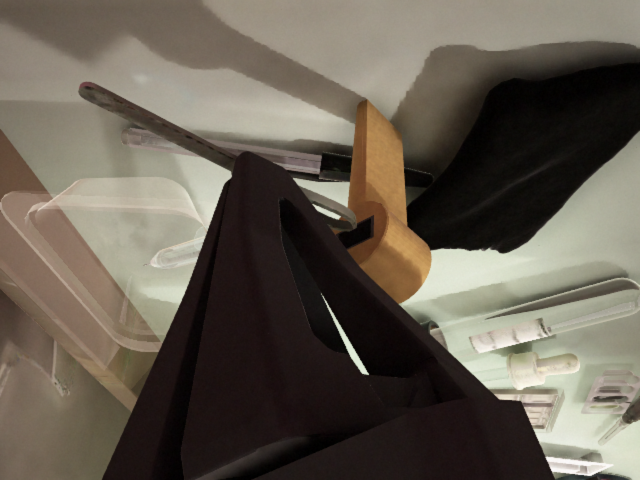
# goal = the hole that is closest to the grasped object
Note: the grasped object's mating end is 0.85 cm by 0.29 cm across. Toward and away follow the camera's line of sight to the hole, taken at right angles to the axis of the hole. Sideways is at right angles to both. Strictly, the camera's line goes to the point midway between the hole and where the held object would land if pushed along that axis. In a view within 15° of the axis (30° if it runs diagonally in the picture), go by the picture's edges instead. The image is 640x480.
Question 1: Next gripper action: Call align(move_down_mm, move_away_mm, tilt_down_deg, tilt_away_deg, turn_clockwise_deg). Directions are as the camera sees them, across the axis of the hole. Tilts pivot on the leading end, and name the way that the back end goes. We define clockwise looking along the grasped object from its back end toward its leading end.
align(2.2, 2.5, -9, 10, -2)
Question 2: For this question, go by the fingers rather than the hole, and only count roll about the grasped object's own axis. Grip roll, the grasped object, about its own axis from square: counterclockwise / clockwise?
clockwise
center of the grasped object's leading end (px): (352, 225)
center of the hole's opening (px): (353, 235)
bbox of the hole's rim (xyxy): [337, 217, 371, 252]
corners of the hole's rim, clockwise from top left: (338, 234), (371, 217), (370, 236), (337, 252)
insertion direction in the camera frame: [0.67, 0.50, 0.54]
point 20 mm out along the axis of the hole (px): (309, 200)
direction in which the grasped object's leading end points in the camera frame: [0.69, 0.31, 0.66]
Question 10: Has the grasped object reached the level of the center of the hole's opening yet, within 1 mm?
no
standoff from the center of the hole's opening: 4.5 mm
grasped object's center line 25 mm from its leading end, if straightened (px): (293, 177)
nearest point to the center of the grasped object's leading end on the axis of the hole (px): (344, 228)
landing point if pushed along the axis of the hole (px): (362, 233)
